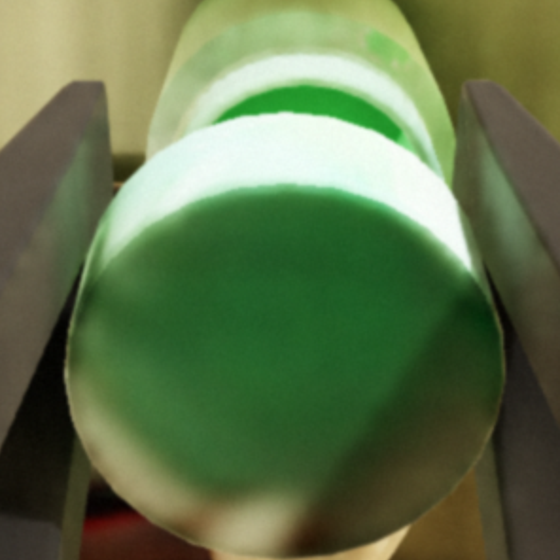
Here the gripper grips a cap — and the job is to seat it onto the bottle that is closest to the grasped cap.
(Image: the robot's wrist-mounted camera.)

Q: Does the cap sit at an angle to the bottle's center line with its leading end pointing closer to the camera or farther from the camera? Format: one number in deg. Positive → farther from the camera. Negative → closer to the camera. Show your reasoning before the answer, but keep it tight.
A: Leading end at [283, 291]
10 mm back along its center line: [285, 373]
If it were straight, that would be at [284, 350]
The difference has a component of 23.6 px farther from the camera
At about 14.23 px/mm, that's 23.6 / 14.23 = 1.7 mm
Its rear end leans asin(1.7 / 10) = 10° that way, so its leading end points closer to the camera
Final answer: -10
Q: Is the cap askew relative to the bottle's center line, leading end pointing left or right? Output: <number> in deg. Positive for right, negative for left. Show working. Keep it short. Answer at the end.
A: Leading end at [283, 291]
10 mm back along its center line: [285, 373]
If it were straight, that would be at [284, 350]
The difference has a component of 0.4 px right
At about 14.92 px/mm, that's 0.4 / 14.92 = 0.0 mm
Its rear end leans asin(0.0 / 10) = 0° that way
Final answer: 0
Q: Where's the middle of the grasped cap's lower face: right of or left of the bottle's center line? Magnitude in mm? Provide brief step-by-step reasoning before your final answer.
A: Leading end at [283, 291], bottle at [303, 211]
Gap along the axis ≈ 17.6 mm
Pushed straight on, it lands at [283, 211]
Its miss has a component of 20.3 px left
Scale that way ≈ 11.57 px/mm
Offset = 20.3 / 11.57 = 1.8 mm
Final answer: 1.8 mm left
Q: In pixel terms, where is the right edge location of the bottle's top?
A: [448, 207]
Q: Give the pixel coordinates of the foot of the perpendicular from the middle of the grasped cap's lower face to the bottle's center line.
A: [307, 291]
